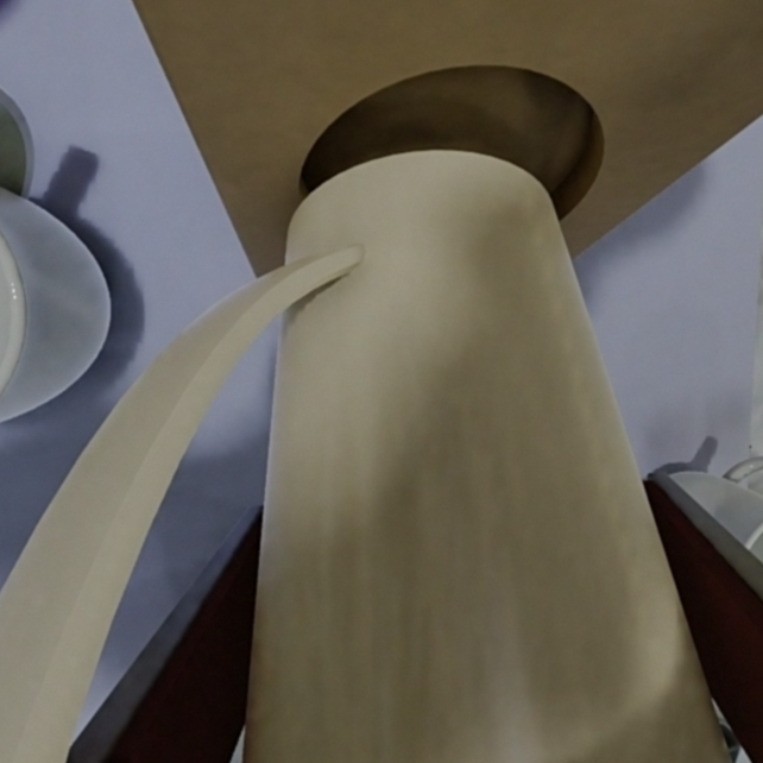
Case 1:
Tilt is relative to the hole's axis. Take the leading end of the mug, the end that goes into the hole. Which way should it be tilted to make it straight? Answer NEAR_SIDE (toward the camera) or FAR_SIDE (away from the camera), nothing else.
NEAR_SIDE
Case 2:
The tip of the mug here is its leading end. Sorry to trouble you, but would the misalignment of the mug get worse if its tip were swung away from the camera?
Yes
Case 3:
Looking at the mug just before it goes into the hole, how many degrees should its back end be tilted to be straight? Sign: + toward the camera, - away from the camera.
-2°
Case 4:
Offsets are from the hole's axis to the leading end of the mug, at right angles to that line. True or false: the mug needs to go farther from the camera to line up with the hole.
False
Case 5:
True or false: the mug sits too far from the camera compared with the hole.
True
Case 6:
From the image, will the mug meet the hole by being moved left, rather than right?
No
